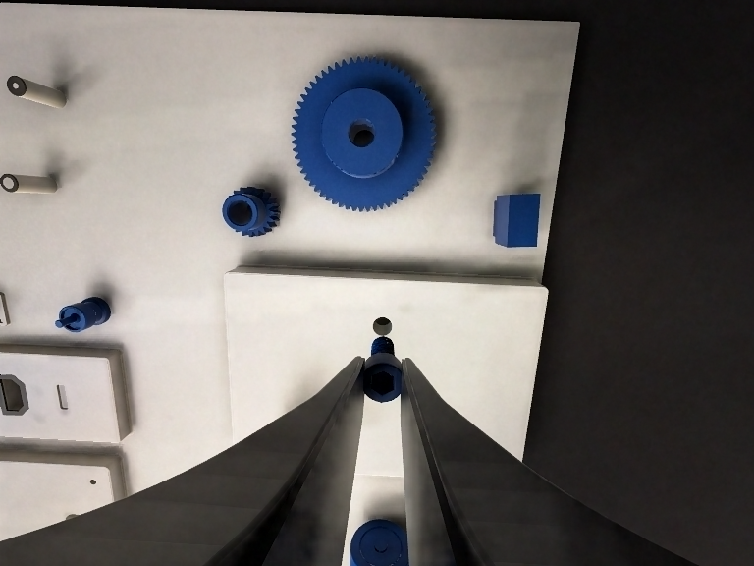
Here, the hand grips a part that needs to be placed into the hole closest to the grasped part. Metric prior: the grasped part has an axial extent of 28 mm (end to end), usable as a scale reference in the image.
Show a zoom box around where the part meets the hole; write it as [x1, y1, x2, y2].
[300, 280, 420, 400]
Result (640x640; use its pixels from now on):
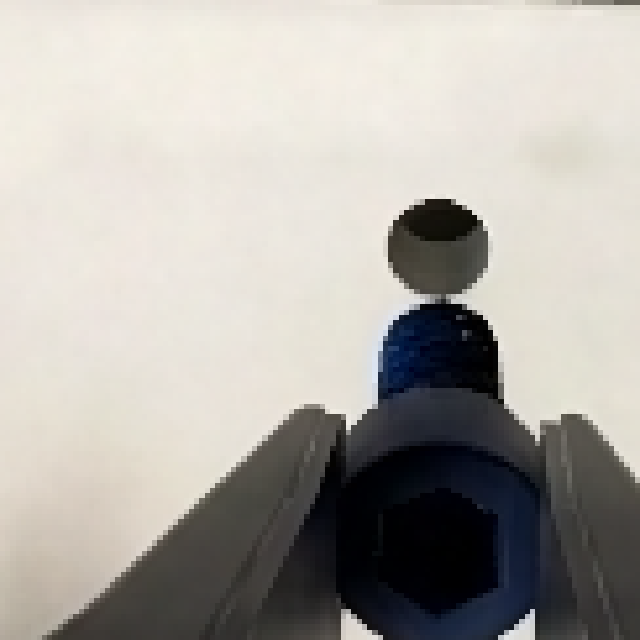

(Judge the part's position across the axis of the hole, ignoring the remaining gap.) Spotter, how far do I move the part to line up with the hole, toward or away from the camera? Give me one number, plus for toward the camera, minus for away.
-4.4 mm

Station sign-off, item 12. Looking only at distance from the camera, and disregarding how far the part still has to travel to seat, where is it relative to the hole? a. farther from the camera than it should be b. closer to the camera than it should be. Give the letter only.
b

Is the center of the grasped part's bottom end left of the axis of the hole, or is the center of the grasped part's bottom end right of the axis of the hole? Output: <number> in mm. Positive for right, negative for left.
0.3
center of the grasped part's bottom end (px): (439,353)
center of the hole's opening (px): (438,248)
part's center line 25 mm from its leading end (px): (439,523)
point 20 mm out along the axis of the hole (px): (435,336)
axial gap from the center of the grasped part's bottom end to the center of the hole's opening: 33.9 mm
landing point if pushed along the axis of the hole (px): (444,200)
